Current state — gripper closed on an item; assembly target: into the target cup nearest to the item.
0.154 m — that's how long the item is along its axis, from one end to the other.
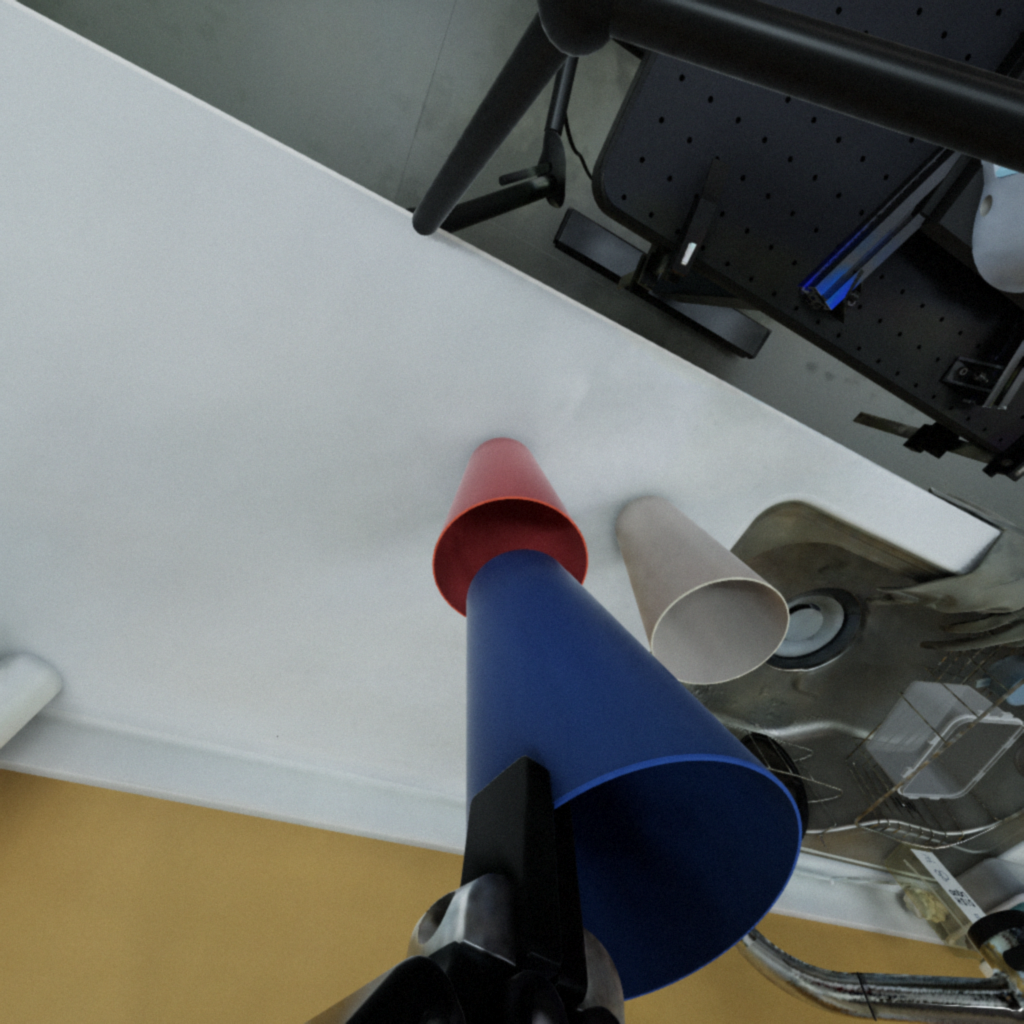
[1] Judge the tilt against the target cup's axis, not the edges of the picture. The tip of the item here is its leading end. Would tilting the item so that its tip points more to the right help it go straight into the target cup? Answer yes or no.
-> yes
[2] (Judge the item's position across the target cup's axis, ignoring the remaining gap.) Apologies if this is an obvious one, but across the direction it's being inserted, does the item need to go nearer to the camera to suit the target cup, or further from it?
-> nearer
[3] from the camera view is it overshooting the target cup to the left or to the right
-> to the right
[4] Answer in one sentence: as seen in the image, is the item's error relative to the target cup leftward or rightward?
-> Its error is rightward.
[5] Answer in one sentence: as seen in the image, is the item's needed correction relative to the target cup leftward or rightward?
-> Its needed correction is leftward.
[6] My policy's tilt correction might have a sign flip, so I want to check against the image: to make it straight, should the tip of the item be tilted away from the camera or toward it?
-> The tip should be tilted toward the camera.
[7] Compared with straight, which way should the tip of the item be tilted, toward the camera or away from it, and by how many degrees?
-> Toward the camera, 7°
